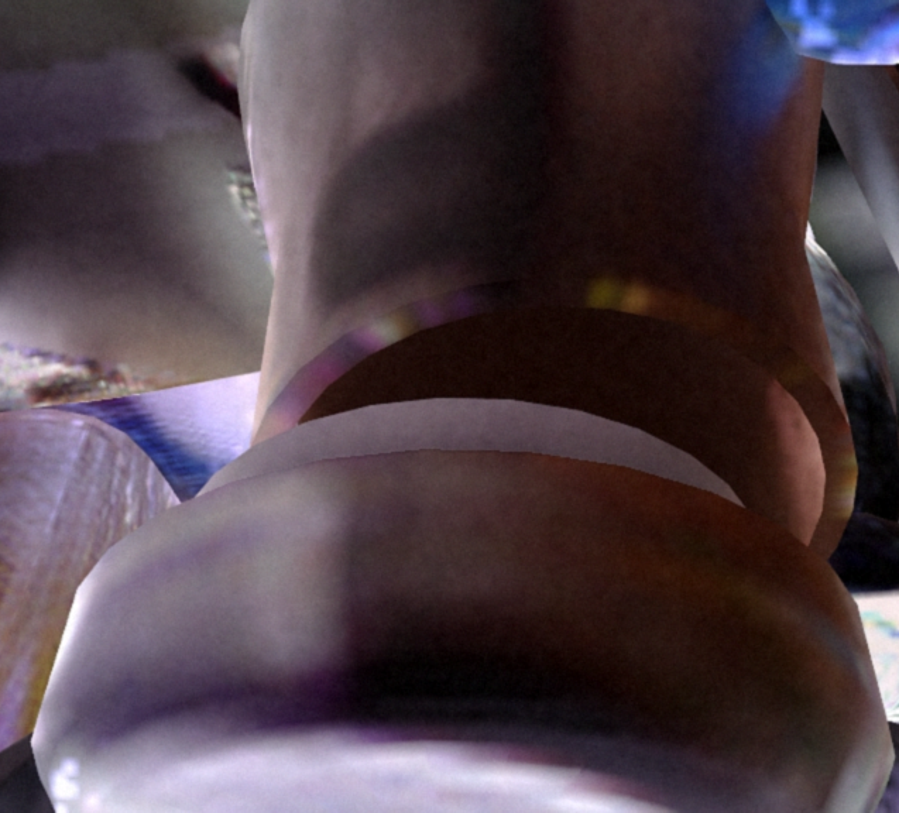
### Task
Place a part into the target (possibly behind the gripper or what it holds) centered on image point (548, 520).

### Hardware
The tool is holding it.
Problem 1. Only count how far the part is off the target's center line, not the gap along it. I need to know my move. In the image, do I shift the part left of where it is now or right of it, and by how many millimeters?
Right of it, 10 mm
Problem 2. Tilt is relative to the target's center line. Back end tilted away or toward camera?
away
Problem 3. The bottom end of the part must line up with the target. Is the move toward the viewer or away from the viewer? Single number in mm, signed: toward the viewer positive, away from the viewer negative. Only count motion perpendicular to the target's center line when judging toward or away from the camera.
-9
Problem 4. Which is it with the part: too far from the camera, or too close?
Too close to the camera, 9 mm.
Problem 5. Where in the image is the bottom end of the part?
(470, 590)
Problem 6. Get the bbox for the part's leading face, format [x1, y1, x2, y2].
[176, 397, 761, 716]
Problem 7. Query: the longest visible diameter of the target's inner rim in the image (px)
546
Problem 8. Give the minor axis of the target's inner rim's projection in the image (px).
361
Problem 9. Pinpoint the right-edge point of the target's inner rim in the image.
(822, 516)
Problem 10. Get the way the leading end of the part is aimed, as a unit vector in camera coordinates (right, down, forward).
[0.00, -0.75, 0.66]
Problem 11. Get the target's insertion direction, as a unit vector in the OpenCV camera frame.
[0.00, -0.69, 0.73]
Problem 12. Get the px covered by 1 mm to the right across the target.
7.5
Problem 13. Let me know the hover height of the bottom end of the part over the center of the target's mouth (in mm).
18
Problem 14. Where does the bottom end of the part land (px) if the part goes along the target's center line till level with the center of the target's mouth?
(472, 474)
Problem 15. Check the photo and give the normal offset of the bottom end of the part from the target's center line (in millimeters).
13
